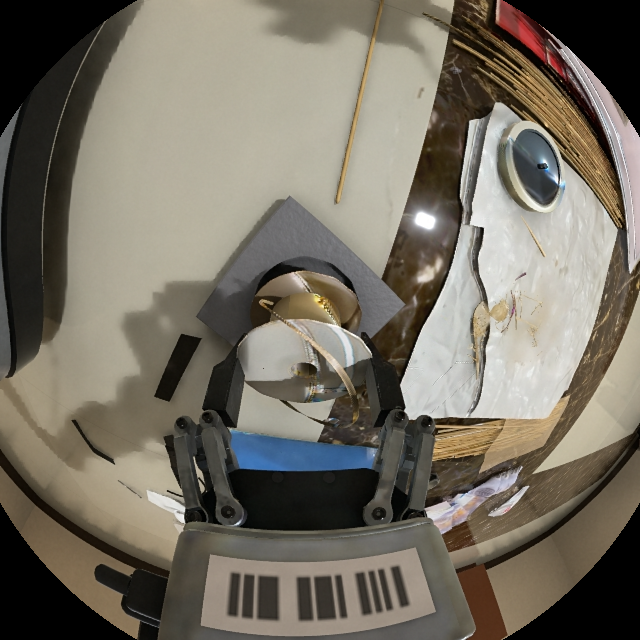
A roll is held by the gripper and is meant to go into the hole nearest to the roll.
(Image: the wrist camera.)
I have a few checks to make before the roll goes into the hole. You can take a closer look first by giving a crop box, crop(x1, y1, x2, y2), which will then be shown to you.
crop(170, 180, 450, 460)
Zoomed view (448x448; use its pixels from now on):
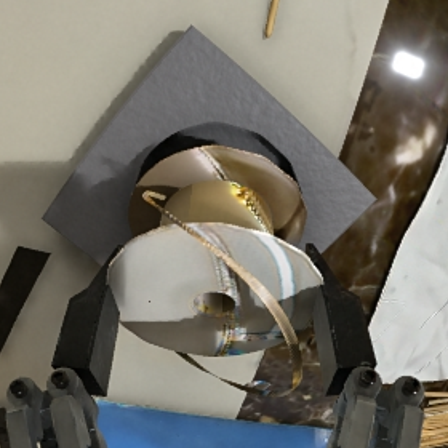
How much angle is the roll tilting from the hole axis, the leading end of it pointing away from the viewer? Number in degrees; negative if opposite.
-20
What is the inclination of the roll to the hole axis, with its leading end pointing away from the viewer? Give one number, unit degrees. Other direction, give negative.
-20
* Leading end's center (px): [217, 222]
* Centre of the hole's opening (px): [216, 209]
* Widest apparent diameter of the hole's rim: 172 px
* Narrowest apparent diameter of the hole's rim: 161 px
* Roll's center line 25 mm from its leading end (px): [216, 266]
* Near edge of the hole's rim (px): [220, 122]
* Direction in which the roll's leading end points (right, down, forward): [-0.02, -0.68, 0.74]
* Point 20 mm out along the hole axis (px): [215, 226]
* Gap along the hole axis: 15 mm
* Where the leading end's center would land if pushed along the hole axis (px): [218, 210]
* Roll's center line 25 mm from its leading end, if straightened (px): [216, 248]
